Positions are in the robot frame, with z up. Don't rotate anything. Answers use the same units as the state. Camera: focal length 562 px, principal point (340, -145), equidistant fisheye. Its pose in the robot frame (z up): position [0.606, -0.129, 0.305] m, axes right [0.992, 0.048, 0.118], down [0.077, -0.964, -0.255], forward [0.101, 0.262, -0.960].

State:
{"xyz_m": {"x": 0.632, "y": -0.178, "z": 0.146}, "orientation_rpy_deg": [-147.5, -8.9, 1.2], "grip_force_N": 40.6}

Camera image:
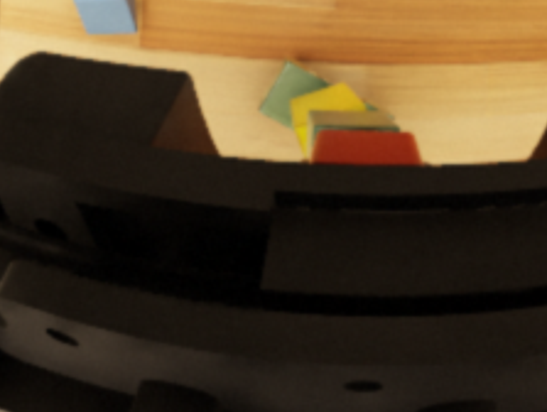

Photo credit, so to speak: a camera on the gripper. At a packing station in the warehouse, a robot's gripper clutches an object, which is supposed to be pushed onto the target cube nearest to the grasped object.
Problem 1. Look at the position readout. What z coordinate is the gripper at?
0.146 m
